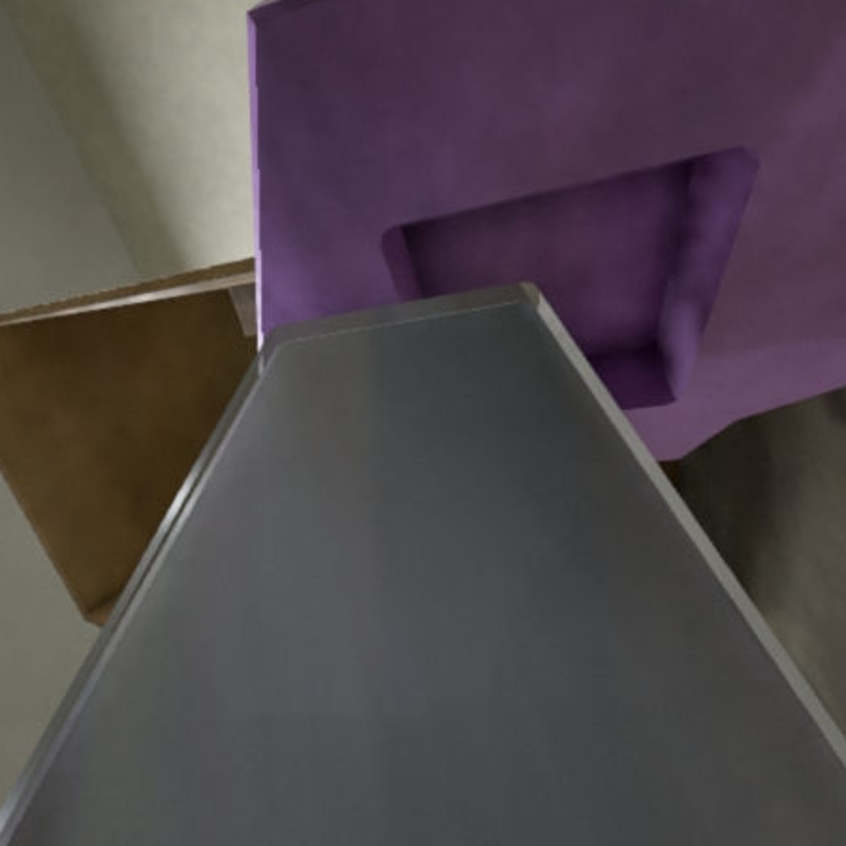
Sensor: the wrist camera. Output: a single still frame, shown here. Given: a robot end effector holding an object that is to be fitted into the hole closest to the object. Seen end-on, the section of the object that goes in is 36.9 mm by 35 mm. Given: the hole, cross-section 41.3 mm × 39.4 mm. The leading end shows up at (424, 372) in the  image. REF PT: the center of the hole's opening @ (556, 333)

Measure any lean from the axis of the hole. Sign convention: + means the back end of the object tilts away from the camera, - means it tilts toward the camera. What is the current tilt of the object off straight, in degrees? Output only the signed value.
+15

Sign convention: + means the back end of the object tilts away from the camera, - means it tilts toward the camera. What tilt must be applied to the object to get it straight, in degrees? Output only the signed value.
-15

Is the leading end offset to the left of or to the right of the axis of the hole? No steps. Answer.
left

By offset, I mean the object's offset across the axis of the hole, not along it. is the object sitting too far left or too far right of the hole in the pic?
too far left

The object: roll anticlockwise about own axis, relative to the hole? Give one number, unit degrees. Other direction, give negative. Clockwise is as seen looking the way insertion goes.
-3

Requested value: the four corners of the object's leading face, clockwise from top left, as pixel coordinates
(257, 326), (544, 275), (533, 403), (357, 427)

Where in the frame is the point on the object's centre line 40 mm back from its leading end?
(451, 754)

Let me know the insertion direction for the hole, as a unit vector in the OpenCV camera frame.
[0.02, -0.77, 0.63]

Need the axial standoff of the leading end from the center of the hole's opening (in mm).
7 mm

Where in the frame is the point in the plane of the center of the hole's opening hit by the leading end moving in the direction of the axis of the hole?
(425, 337)

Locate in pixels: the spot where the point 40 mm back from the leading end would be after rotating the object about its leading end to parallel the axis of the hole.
(411, 779)
